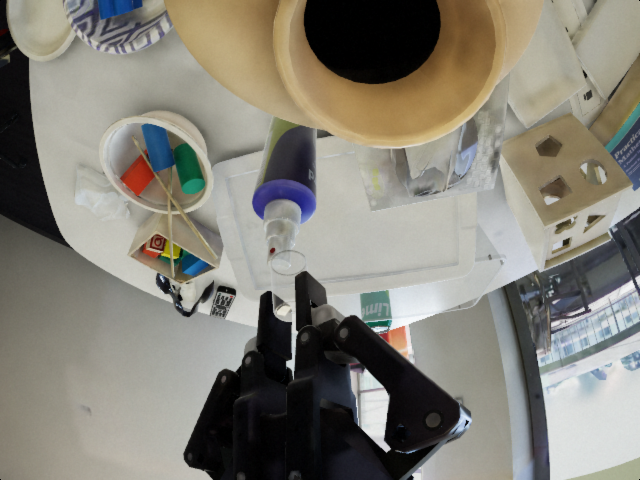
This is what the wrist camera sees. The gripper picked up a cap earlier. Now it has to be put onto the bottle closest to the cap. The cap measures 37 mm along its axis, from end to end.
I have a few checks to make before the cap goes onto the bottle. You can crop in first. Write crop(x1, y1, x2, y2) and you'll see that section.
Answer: crop(210, 210, 350, 350)
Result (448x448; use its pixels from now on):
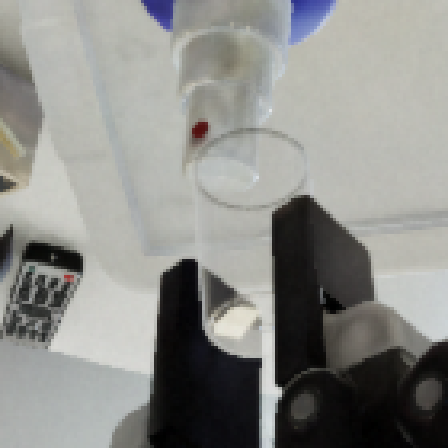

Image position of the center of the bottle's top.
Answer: (219, 176)

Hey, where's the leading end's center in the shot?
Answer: (251, 170)

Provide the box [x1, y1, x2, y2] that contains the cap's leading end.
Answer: [192, 128, 309, 209]

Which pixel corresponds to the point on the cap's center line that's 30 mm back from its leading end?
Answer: (263, 295)

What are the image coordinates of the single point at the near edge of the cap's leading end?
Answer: (254, 127)

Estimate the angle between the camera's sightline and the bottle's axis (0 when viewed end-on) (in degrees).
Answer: 60°

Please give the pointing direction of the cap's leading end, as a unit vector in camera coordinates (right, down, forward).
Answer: [-0.14, -0.66, 0.74]

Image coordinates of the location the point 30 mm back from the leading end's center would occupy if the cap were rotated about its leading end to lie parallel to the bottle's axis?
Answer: (242, 314)

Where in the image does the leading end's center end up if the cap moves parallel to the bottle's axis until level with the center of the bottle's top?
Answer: (252, 151)

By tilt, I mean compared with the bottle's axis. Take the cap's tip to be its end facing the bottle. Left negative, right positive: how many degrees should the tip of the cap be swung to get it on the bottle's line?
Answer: 6°

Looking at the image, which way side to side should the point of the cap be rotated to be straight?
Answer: Right

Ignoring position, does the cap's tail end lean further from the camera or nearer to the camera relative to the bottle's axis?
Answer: nearer

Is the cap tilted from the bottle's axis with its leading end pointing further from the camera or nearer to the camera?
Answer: further

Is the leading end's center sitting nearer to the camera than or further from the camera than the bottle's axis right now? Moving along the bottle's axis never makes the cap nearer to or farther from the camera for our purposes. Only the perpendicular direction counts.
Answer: nearer

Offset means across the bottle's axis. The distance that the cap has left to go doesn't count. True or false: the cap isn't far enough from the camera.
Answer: True

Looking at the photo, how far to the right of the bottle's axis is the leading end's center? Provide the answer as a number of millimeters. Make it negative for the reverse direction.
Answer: 6

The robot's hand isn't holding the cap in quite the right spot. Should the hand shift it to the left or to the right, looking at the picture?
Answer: It should shift it to the left.

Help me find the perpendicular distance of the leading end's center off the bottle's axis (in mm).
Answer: 13 mm
